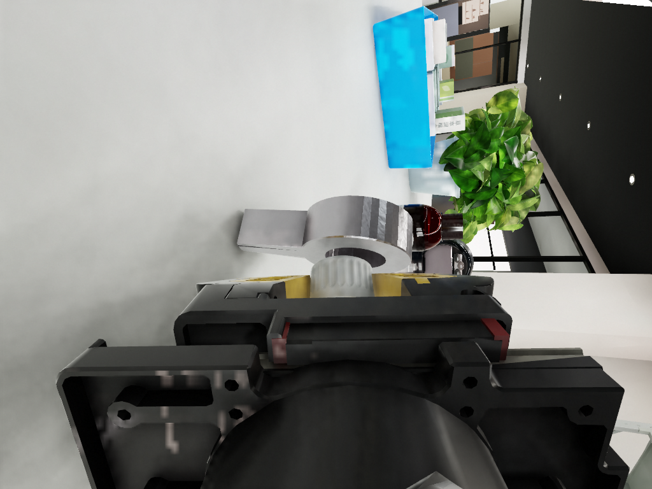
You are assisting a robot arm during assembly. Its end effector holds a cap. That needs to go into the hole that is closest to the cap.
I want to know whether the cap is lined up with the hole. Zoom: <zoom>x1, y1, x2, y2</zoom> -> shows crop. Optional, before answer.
<zoom>260, 160, 440, 340</zoom>
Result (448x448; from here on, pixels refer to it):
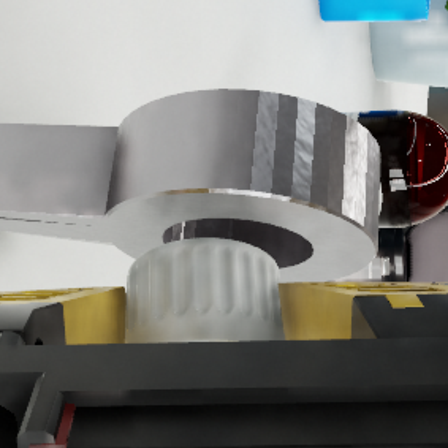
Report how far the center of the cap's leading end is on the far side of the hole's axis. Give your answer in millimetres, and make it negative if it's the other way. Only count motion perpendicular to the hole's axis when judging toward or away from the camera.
-6
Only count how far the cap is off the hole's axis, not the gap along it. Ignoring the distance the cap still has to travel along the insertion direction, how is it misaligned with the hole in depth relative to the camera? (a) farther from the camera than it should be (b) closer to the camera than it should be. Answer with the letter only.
b
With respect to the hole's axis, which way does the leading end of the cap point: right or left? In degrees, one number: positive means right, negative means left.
-7.5
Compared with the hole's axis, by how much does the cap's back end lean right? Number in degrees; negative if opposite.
7.5
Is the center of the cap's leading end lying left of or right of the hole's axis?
Left
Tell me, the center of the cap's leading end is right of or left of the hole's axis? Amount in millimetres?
Left, 6 mm
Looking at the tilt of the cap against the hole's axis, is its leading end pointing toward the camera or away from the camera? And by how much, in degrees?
Away, 8.9 degrees
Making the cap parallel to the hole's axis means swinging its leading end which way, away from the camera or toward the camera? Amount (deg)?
Toward, 8.9 degrees
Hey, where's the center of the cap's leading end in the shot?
[202, 270]
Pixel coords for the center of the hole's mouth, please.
[237, 246]
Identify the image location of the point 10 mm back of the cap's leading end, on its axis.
[204, 318]
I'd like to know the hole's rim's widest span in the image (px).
152 px
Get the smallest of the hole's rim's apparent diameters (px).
50 px
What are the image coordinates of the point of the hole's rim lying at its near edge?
[241, 219]
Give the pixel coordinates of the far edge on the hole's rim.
[233, 268]
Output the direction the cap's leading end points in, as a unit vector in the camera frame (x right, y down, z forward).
[-0.01, -0.86, 0.50]
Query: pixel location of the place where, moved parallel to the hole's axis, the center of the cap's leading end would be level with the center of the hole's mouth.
[206, 233]
